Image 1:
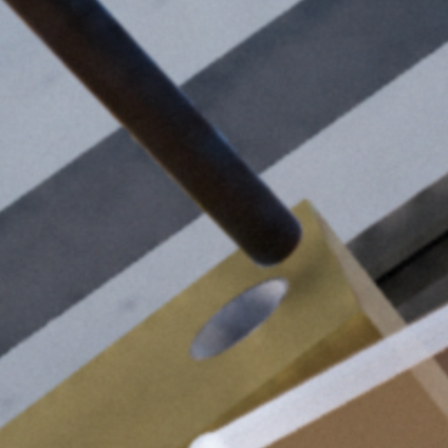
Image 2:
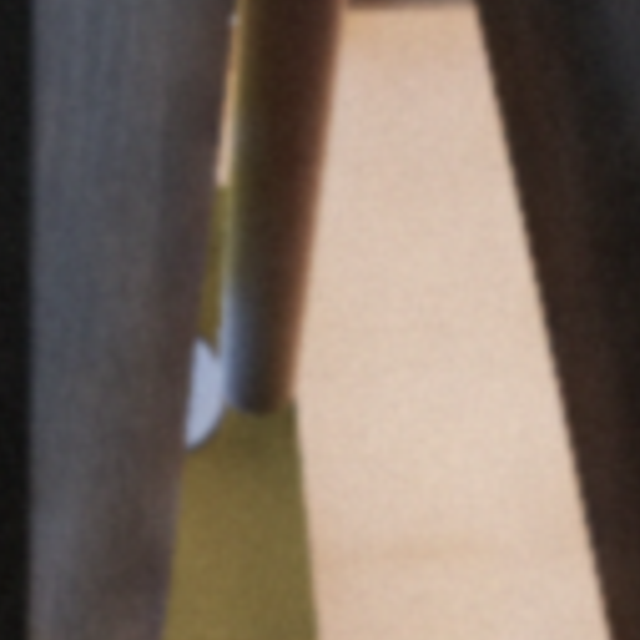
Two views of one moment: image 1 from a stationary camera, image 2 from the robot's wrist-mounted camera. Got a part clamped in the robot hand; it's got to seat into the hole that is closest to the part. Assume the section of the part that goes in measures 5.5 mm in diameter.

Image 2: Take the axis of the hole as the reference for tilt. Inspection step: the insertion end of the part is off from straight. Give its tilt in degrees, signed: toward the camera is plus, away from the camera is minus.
-2°

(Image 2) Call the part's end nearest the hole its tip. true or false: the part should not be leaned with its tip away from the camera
true

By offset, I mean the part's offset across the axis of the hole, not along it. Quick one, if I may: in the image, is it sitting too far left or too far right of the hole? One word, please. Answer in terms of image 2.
right

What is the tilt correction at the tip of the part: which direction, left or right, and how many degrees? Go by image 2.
Left, 4°

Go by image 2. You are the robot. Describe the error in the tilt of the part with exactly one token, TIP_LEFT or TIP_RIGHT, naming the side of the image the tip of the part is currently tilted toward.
TIP_RIGHT
